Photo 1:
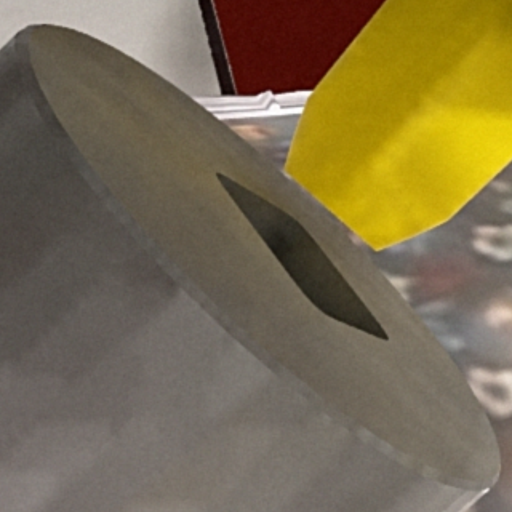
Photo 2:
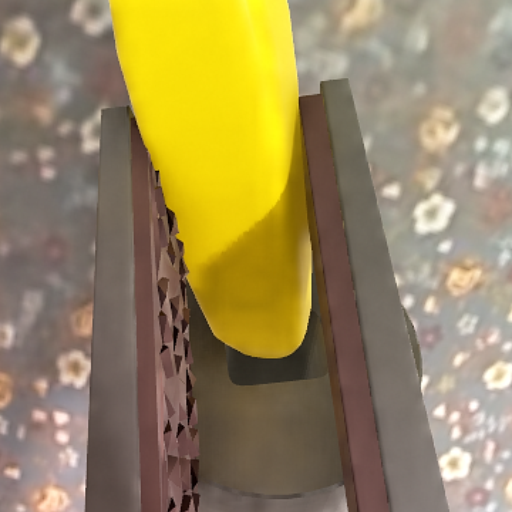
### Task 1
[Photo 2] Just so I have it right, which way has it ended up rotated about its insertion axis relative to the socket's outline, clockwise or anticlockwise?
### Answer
Clockwise
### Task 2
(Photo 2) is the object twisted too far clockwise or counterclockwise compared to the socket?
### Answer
clockwise
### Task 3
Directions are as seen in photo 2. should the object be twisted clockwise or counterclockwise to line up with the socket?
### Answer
counterclockwise
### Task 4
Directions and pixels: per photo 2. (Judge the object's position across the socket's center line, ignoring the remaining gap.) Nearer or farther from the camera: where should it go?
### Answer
farther
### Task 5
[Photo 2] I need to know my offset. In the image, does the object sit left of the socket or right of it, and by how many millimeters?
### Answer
Left of it, 2.0 mm
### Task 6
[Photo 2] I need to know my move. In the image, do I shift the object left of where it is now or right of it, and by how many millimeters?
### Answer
Right of it, 2.0 mm
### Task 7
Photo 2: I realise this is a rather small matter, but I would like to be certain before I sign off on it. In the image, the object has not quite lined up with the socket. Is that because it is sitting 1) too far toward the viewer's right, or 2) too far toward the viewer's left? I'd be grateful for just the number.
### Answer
2
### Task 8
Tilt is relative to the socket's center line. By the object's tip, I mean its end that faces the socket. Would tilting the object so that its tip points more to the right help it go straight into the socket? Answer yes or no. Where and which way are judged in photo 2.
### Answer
no
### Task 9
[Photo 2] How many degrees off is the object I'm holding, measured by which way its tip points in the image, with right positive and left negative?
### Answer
9°
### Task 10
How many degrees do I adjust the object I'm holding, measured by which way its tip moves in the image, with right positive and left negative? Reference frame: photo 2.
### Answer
-9°
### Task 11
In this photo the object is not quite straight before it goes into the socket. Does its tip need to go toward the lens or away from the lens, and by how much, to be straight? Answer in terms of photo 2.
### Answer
Away from the lens, 3°
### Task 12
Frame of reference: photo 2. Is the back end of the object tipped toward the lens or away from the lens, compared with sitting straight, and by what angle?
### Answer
Away from the lens, 3°
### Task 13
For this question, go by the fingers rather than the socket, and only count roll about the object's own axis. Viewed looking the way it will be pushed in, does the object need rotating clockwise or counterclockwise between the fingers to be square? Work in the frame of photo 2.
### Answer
counterclockwise
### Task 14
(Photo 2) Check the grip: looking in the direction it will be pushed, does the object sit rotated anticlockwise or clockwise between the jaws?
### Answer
It sits rotated clockwise between the jaws.
